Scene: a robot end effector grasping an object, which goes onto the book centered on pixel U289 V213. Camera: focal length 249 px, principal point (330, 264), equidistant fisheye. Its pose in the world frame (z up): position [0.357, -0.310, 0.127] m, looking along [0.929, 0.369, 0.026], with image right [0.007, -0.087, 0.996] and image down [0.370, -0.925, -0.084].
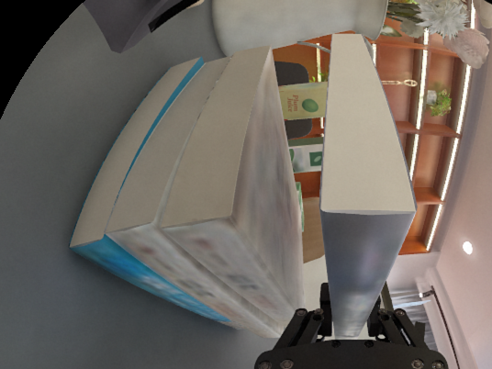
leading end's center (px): (334, 212)
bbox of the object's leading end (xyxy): [318, 33, 336, 344]
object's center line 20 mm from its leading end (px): (360, 212)
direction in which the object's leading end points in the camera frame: [-1.00, 0.00, 0.04]
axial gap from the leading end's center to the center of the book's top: 37 mm
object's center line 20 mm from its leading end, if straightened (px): (360, 211)
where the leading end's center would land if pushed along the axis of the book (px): (286, 216)
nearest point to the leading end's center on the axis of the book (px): (333, 209)
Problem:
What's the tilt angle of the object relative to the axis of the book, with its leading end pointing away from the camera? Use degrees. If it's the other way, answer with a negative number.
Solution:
4.8
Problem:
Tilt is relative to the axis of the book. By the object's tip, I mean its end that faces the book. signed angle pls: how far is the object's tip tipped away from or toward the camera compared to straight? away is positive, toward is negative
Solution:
+4.8°
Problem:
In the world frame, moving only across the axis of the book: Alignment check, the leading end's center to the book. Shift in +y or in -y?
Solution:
+y
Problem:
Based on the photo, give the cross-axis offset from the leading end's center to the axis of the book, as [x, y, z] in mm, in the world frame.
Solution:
[11.5, 10.7, 0.0]
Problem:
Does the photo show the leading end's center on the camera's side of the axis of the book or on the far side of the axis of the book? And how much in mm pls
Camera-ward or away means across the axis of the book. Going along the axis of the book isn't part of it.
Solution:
Unclear from this view: probably between 26 mm to the camera's side and 2 mm to the far side. A closer look or another angle would help.
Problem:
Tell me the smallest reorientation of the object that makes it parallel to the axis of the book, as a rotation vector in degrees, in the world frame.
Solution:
[-6, 2, 0]
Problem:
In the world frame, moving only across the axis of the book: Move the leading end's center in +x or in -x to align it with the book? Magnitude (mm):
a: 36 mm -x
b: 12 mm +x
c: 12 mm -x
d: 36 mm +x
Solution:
b
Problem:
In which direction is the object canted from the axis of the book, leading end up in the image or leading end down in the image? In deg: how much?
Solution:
up, 4.1°
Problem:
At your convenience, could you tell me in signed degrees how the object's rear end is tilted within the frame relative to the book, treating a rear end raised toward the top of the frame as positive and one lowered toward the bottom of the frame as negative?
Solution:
-4.1°
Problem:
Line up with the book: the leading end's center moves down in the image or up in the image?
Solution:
up
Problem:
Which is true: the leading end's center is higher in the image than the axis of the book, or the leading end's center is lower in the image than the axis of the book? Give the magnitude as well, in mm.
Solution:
lower, 2 mm
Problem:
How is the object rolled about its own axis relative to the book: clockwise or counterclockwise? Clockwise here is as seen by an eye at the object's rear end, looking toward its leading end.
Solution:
clockwise
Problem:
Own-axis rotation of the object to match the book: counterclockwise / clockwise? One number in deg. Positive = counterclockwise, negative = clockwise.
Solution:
3.5
